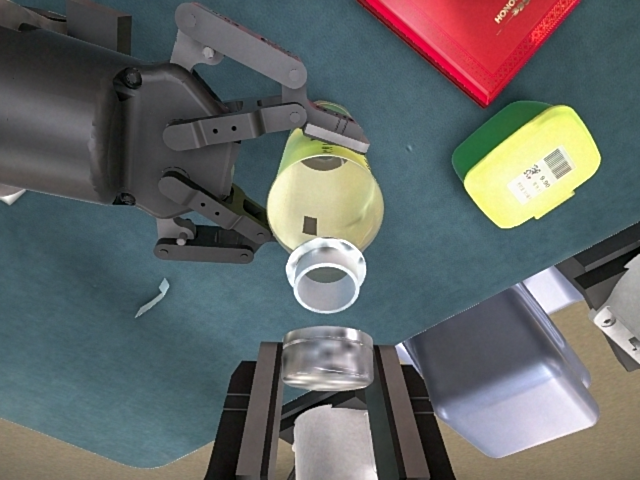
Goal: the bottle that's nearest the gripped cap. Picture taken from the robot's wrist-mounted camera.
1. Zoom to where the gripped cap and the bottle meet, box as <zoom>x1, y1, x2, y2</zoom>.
<zoom>220, 210, 450, 440</zoom>
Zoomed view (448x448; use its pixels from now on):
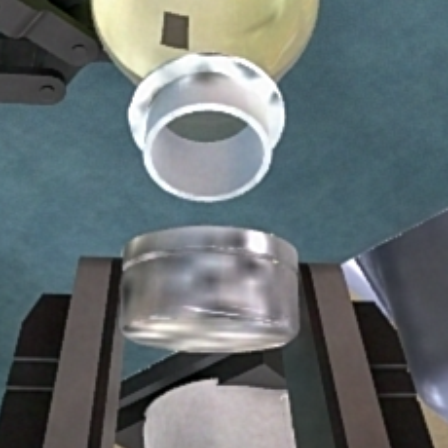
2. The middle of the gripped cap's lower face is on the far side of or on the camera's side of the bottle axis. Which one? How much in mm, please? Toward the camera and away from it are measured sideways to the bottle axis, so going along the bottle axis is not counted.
camera's side, 0.3 mm
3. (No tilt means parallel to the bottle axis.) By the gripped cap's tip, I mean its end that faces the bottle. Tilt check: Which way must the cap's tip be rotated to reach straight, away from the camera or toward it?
The tip must be rotated 22.8° away from the camera.
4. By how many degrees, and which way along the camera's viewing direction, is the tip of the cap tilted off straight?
22.8° toward the camera
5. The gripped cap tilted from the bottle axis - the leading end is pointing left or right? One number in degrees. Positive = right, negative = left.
2.0
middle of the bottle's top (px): (207, 156)
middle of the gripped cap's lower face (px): (209, 255)
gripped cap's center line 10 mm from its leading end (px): (208, 320)
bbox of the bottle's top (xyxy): [143, 104, 271, 202]
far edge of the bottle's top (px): (208, 202)
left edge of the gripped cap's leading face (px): (122, 254)
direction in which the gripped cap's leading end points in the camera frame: [0.02, -0.83, 0.56]
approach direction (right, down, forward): [0.00, -0.55, 0.84]
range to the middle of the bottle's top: 12.6 cm
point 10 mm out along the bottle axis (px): (208, 193)
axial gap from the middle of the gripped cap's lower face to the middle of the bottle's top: 24.0 mm
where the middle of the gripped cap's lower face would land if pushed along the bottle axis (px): (206, 155)
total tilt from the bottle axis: 22.9°
